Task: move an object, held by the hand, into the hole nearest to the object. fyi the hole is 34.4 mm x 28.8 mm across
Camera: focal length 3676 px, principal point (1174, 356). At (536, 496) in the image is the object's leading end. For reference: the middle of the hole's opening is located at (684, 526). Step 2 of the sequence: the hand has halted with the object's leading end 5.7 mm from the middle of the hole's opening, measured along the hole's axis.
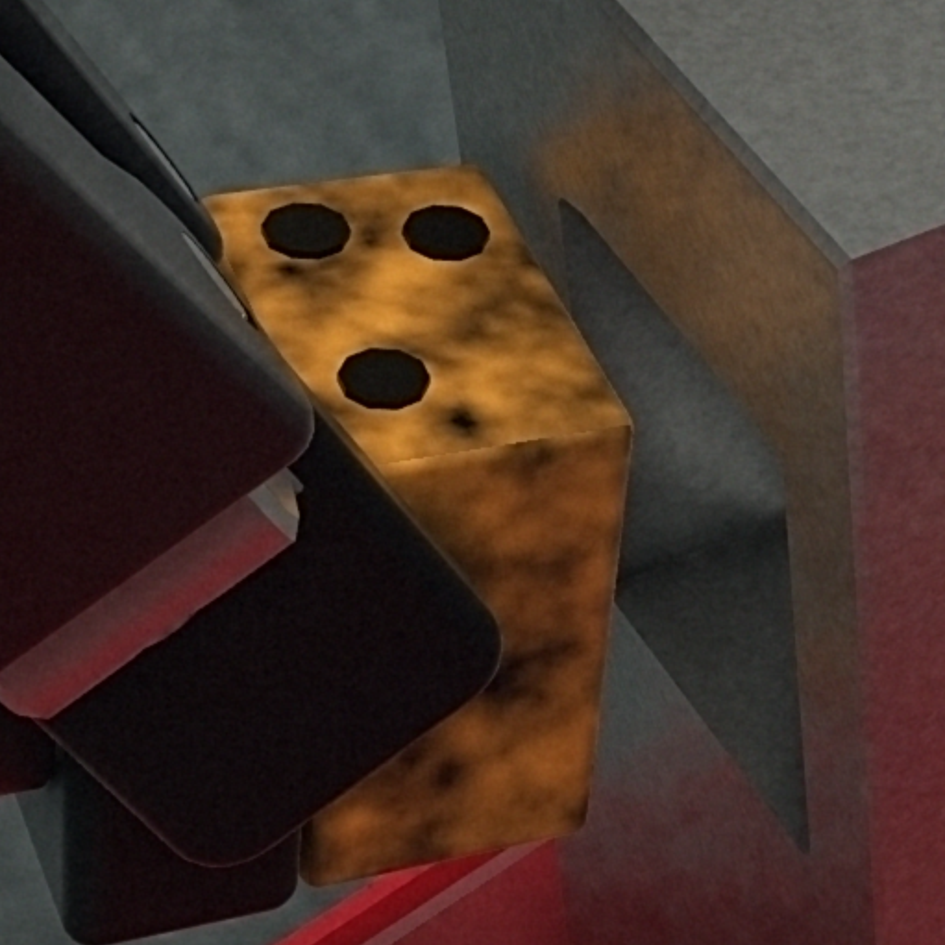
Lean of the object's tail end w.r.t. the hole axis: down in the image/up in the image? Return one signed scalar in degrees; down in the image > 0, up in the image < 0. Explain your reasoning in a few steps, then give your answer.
Leading end at (536, 496)
10 mm back along its center line: (381, 522)
If it were straight, that would be at (388, 555)
The difference has a component of 32.8 px up in the image
At about 16.31 px/mm, that's 32.8 / 16.31 = 2.0 mm
Its tail end leans asin(2.0 / 10) = 12° that way, so its leading end points down in the image
Final answer: -12
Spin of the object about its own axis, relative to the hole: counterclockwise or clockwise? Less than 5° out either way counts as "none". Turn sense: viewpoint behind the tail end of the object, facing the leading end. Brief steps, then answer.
Across its leading end, its midline runs from (517, 693) to (558, 282)
Matched to the hole, that would run from (517, 694) to (557, 281)
So it's rolled about 0°
Final answer: none
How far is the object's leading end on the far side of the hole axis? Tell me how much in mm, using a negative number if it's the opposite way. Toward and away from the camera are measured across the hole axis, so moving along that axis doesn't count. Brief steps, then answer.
Leading end at (536, 496), hole at (684, 526)
Gap along the axis ≈ 5.7 mm
Pushed straight in, it lands at (619, 463)
Its miss has a component of 37.0 px away from the camera
Scale that way ≈ 4.64 px/mm
Offset = 37.0 / 4.64 = 8.0 mm
Final answer: 8.0
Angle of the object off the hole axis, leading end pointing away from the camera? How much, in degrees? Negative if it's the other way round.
3
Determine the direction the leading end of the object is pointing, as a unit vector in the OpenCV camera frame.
[0.87, -0.14, 0.47]
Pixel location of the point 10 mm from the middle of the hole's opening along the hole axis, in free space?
(535, 587)
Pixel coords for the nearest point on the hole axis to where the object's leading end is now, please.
(600, 561)
